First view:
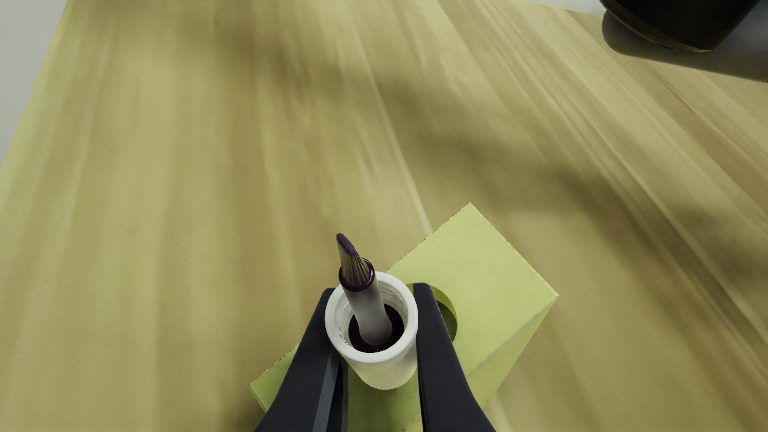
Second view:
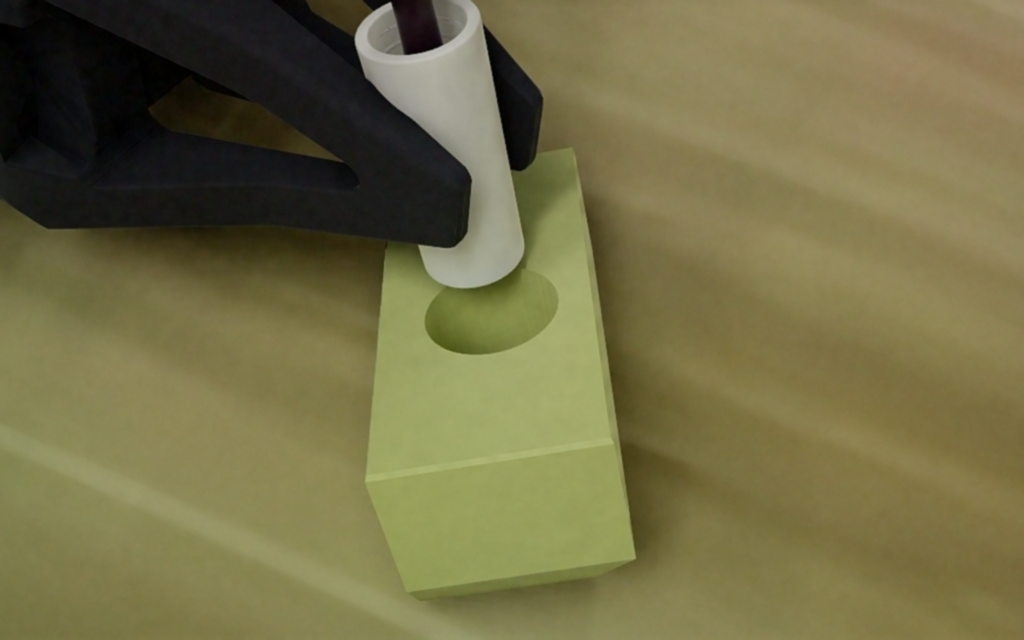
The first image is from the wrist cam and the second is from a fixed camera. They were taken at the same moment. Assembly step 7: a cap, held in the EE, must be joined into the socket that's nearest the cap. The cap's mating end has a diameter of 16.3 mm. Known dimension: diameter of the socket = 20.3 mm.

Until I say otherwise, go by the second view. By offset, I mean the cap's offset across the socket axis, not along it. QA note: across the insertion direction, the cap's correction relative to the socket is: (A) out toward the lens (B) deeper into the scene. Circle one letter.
A
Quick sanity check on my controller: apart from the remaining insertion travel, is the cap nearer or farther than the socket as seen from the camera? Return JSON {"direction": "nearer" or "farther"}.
{"direction": "farther"}
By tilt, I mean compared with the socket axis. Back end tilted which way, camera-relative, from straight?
Toward the camera.
